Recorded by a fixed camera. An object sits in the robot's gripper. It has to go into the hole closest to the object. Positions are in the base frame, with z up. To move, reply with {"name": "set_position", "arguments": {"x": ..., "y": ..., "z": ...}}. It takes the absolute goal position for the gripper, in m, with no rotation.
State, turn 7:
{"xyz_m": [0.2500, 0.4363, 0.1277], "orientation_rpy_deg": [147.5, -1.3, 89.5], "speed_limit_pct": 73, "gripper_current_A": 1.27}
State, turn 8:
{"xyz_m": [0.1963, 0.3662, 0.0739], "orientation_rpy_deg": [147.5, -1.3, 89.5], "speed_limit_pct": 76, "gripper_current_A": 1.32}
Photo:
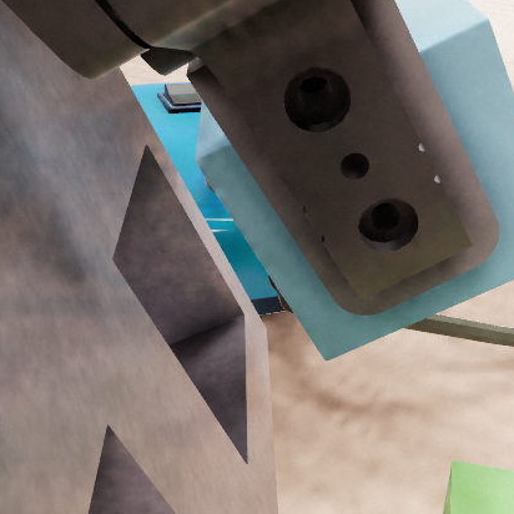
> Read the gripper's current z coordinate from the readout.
0.0739
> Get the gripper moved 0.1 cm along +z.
{"name": "set_position", "arguments": {"x": 0.1963, "y": 0.3662, "z": 0.0749}}
